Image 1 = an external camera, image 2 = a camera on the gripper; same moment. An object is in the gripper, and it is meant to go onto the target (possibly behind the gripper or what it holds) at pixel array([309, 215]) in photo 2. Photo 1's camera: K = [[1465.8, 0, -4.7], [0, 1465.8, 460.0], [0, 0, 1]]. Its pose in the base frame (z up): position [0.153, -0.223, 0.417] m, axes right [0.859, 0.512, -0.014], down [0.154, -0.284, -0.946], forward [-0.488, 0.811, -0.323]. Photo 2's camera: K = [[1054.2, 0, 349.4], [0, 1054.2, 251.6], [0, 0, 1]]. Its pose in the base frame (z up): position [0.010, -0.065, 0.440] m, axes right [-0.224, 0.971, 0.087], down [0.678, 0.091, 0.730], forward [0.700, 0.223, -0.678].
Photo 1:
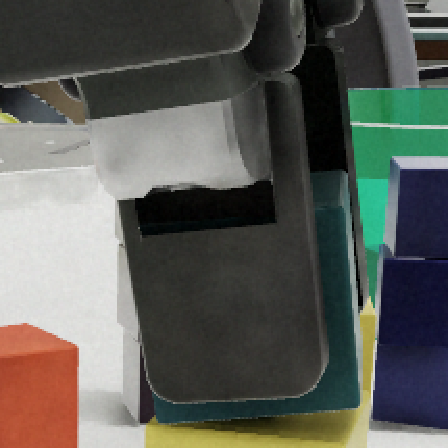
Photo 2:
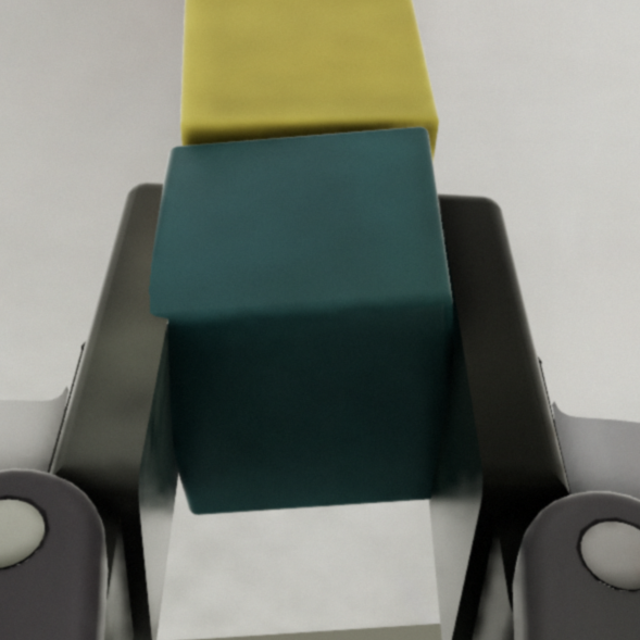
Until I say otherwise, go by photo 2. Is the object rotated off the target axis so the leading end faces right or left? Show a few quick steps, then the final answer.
Leading end at [311, 235]
20 mm back along its center line: [309, 373]
If it were straight, that would be at [324, 391]
The difference has a component of 13.6 px left
At about 11.0 px/mm, that's 13.6 / 11.0 = 1.2 mm
Its tail end leans asin(1.2 / 20) = 3° that way, so its leading end points right
Final answer: Right
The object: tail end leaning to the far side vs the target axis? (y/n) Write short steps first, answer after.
If it were straight, the object would be seen about 46° from end-on
It's seen about 38° from end-on
Its tail end leans 46 - 38 = 8° to the near side, so its leading end points to the far side
Final answer: No
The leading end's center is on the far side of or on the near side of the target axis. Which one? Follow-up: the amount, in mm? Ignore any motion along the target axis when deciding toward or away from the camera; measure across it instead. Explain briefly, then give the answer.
Photo 2: leading end at [311, 235], target at [309, 215]
Photo 1: leading end at [263, 386], target at [261, 406]
Let g be the gap along the axis, d the offset away from photo 2's camera, and s the offset to the right in photo 2
s ≈ 0.0 mm
In photo 2 it looks 2.1 mm out along the axis: 0.71 g + 0.71 d = 2.1
In photo 1 it looks 0.2 mm across the axis (right is positive): 1.0 d + 0.09 s = 0.2
Solving: g = 2.8 mm, d = 0.2 mm
Final answer: 0.2 mm to the far side
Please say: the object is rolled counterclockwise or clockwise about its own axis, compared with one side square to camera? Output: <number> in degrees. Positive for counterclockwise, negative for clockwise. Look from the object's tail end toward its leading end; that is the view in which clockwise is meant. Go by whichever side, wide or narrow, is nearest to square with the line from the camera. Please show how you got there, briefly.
Across its leading end, its midline runs from [191, 244] to [432, 225]
Square to the camera, that would run from [189, 233] to [431, 236]
So it's rolled about 7° counterclockwise
Final answer: 7
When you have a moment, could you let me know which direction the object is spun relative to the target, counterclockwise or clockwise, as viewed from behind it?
Counterclockwise
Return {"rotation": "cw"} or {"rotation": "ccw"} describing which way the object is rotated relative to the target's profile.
{"rotation": "ccw"}
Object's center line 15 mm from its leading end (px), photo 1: [251, 276]
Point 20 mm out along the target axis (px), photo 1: [268, 257]
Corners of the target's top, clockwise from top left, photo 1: [189, 373], [372, 388], [346, 444], [141, 424]
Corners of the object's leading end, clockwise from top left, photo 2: [168, 143], [427, 122], [435, 315], [211, 332]
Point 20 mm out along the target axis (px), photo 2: [322, 366]
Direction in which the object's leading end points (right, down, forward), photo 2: [-0.02, -0.63, 0.77]
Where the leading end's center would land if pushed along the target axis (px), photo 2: [309, 216]
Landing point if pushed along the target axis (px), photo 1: [262, 406]
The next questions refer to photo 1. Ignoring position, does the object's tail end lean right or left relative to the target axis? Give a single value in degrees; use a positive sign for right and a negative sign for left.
-8
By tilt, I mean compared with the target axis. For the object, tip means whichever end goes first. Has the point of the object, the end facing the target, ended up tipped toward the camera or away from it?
Away from it
